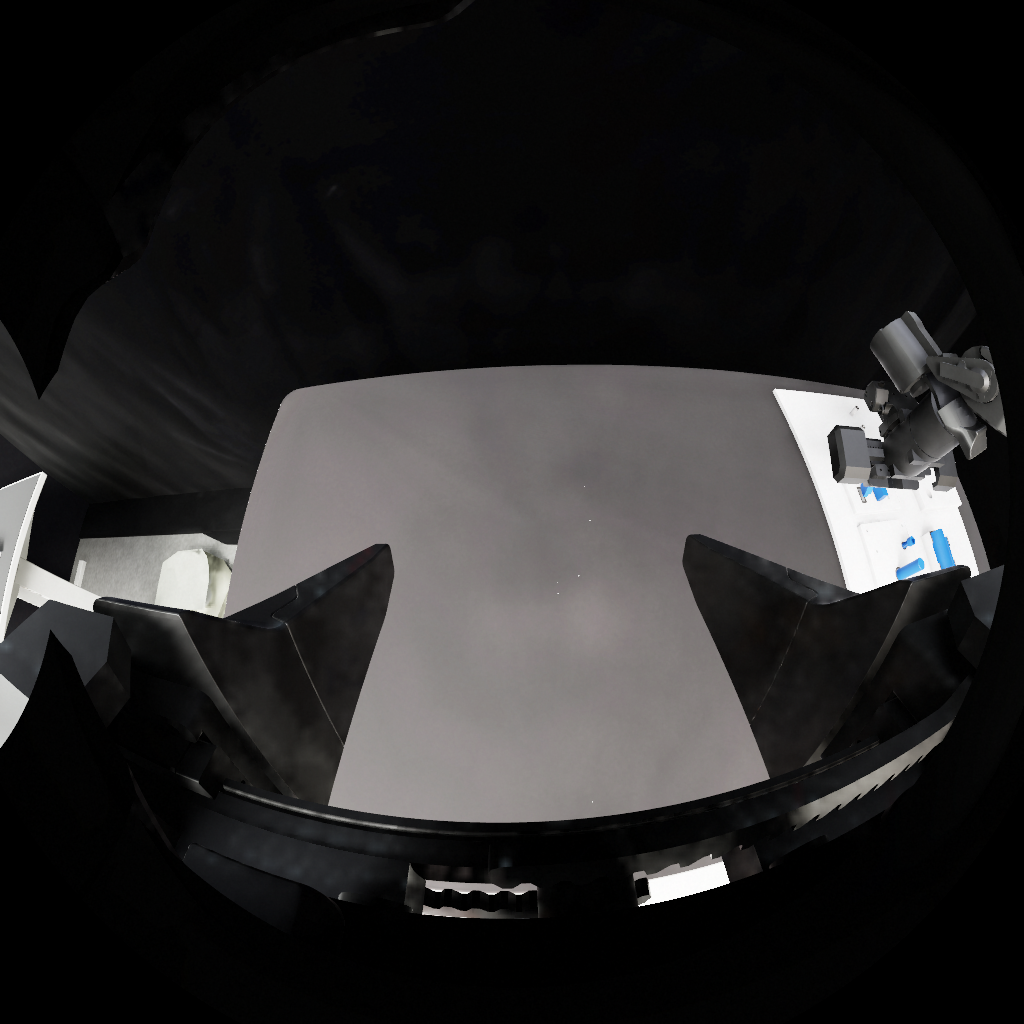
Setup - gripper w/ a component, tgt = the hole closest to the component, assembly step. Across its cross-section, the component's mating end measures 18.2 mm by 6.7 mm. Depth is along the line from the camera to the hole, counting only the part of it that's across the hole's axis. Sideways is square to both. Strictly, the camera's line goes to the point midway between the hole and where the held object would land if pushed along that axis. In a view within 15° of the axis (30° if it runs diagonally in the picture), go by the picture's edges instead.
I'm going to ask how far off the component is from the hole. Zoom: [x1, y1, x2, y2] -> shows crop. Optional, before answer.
[820, 450, 920, 550]
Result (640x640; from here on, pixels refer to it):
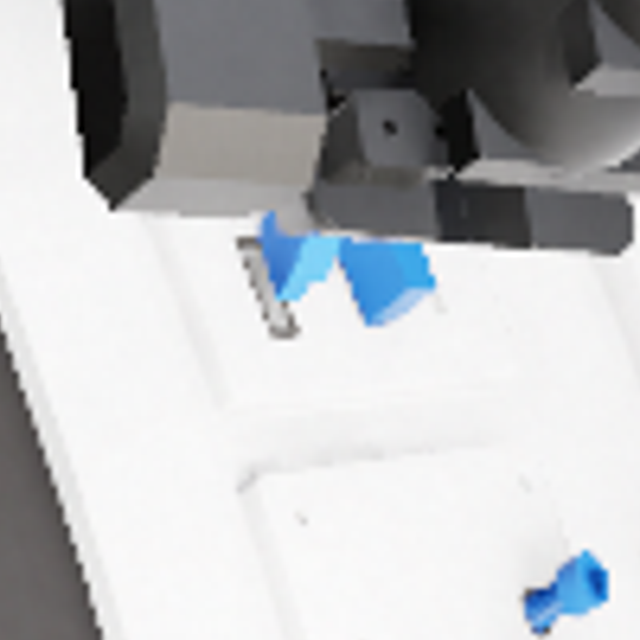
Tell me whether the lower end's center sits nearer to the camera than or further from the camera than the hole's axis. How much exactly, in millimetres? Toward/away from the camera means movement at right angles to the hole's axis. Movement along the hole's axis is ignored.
Can't tell exactly from this view: probably between 6.0 mm nearer and 5.0 mm further. A closer look or another angle would help.
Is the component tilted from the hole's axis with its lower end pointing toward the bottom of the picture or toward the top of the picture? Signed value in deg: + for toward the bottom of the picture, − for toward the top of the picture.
+10
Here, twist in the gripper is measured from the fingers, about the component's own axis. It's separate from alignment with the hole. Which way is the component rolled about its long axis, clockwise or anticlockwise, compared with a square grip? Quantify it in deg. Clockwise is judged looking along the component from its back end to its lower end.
Hard to tell from this view: somewhere between 10 deg clockwise and 22 deg anticlockwise. A closer look or another angle would help.
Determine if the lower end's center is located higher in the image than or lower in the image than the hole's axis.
Higher
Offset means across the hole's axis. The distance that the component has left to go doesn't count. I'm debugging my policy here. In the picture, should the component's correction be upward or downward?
Downward
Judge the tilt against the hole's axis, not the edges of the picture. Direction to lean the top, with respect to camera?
Away from the camera.
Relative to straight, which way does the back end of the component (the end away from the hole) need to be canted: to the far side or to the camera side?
Far side
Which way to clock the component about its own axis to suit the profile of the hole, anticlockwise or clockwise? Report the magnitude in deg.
Hard to tell from this view: probably between 3 deg clockwise and 30 deg anticlockwise. A closer look or another angle would help.
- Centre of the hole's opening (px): (267, 287)
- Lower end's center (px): (278, 263)
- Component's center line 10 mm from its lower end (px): (296, 238)
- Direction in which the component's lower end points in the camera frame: [0.29, 0.49, 0.82]
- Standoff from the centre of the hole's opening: 5.2 mm
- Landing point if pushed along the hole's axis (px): (263, 275)
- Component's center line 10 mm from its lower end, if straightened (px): (306, 240)
